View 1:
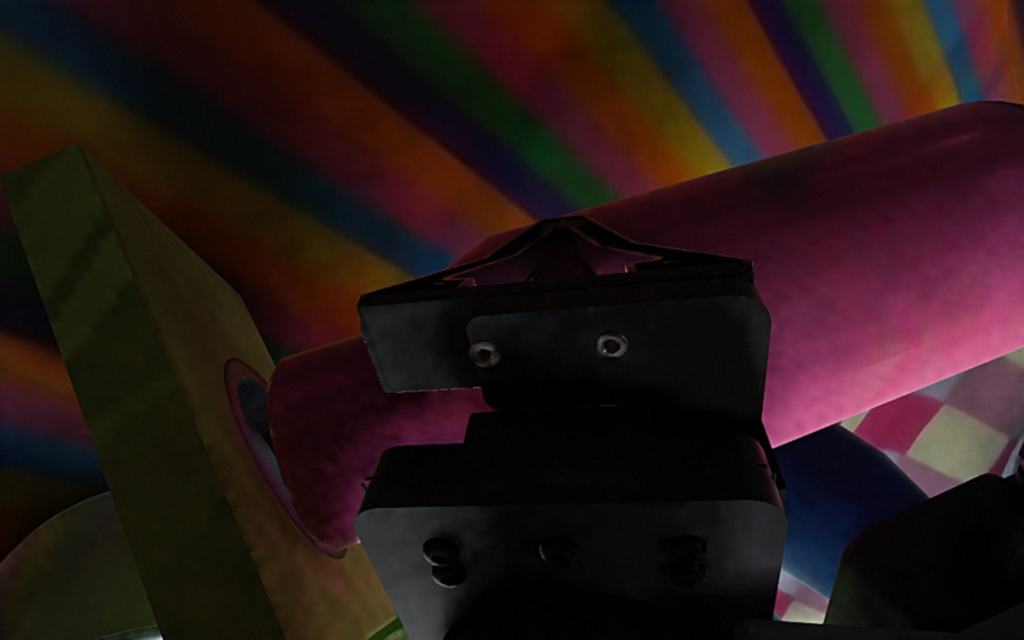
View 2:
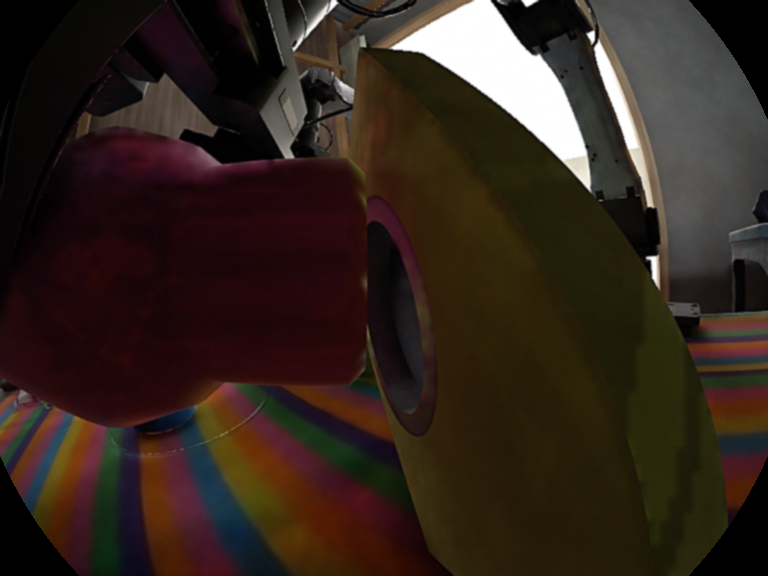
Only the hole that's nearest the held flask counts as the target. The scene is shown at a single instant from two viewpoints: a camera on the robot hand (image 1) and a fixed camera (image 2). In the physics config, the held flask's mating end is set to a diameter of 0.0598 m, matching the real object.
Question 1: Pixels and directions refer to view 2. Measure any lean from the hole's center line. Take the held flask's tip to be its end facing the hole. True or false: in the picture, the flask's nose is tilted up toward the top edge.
False

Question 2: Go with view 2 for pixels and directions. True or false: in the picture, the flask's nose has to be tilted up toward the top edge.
True

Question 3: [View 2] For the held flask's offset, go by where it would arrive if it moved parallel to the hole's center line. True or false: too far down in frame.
False

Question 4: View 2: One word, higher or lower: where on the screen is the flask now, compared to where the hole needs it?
higher

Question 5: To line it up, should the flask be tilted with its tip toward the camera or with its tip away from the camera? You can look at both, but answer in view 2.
Tilt it 8° with its tip away from the camera.

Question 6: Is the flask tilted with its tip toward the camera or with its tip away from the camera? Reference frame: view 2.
It's tilted 8° with its tip toward the camera.

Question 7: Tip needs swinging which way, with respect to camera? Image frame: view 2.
Away from the camera.

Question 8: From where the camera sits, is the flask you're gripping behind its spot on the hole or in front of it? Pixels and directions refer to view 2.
In front

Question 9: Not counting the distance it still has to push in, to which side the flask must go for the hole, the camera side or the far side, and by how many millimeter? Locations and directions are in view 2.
To the far side, 11.7 mm.
